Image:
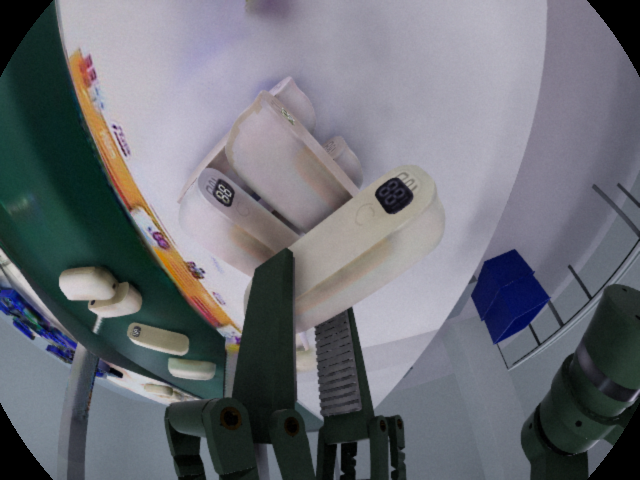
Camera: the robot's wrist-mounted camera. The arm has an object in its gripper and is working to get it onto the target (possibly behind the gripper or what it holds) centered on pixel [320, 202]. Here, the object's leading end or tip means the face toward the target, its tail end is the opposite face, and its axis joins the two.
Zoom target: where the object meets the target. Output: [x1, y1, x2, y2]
[150, 90, 480, 420]
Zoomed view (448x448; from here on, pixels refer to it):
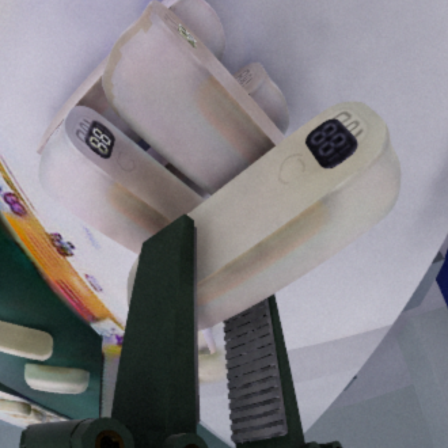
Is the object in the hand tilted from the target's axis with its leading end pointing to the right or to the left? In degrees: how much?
Left, 4°
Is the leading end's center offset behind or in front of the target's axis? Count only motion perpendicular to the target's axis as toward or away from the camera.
Behind
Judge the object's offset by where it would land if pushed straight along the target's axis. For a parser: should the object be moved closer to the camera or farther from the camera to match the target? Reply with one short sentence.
It should be moved closer to the camera.
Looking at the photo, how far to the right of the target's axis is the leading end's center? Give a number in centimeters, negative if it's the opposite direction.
+0.2
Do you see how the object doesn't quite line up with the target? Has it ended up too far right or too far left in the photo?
It's ended up too far right.
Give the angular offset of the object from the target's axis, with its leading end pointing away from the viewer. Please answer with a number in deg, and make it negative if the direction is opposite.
+1
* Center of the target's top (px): (231, 152)
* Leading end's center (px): (248, 203)
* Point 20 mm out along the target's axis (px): (239, 187)
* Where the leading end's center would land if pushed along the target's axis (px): (245, 190)
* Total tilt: 4°
